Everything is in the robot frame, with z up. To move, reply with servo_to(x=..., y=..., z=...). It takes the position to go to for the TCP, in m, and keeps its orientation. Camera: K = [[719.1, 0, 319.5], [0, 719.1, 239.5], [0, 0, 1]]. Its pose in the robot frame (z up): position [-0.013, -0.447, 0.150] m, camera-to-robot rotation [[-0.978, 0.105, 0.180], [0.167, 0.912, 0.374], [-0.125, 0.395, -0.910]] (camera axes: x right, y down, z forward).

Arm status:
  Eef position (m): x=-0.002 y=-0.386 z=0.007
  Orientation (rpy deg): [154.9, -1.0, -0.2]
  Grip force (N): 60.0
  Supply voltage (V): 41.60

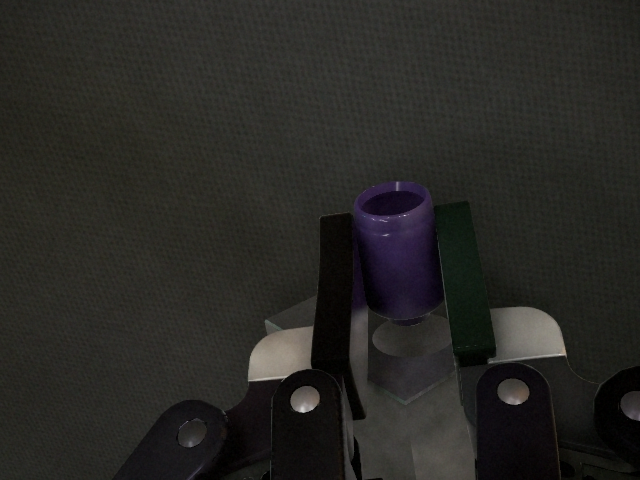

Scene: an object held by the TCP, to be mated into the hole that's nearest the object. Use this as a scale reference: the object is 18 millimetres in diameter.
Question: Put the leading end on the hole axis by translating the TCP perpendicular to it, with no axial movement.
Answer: servo_to(x=-0.003, y=-0.386, z=0.010)
